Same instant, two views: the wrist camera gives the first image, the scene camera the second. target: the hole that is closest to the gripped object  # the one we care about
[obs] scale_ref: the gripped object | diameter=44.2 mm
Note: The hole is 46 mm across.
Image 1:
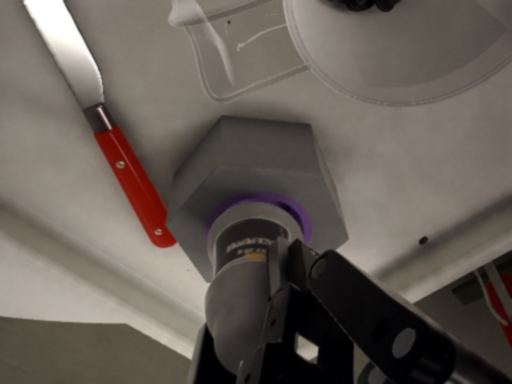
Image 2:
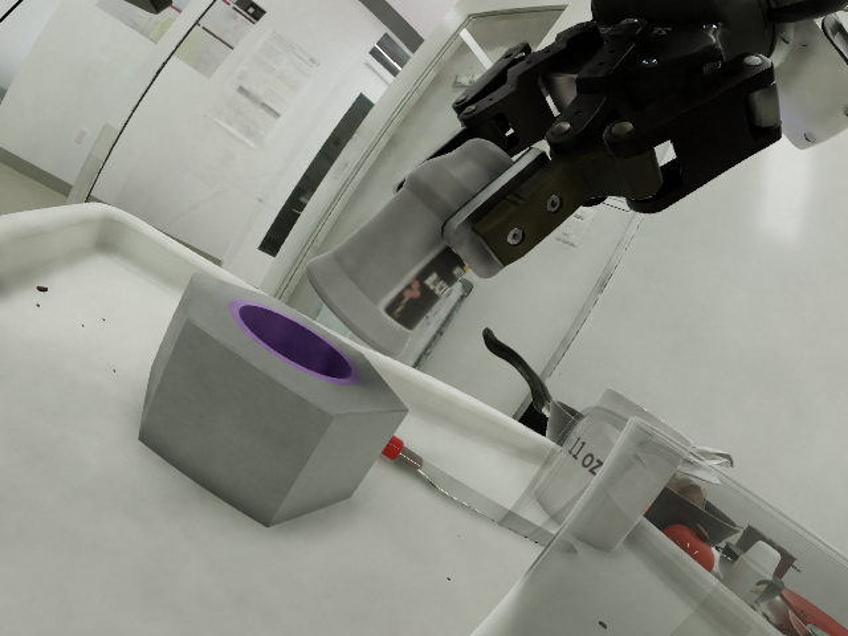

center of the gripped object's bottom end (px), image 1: [255, 244]
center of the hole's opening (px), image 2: [296, 340]
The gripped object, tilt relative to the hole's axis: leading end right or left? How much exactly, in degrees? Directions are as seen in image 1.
1° right
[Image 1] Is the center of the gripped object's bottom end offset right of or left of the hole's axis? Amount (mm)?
1.8 mm left
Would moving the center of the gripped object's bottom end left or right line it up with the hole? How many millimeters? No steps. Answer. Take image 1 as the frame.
1.8 mm right
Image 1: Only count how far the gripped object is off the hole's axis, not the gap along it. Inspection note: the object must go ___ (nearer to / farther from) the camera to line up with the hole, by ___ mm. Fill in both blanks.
Farther from, 11.8 mm
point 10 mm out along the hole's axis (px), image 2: [310, 316]
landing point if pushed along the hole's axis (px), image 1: [254, 215]
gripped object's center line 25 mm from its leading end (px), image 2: [405, 258]
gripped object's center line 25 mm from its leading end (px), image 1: [255, 274]
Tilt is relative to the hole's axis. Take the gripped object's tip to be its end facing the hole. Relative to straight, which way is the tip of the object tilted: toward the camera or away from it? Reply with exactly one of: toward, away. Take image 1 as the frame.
away
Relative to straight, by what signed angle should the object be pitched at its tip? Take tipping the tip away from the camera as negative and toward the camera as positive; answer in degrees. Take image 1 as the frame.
+14°
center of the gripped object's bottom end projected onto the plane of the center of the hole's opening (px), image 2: [323, 359]
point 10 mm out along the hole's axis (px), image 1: [259, 247]
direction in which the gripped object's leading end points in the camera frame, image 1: [0.00, -0.42, 0.91]
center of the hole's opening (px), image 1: [258, 233]
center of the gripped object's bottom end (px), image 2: [352, 310]
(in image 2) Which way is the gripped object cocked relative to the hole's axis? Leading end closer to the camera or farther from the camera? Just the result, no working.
farther
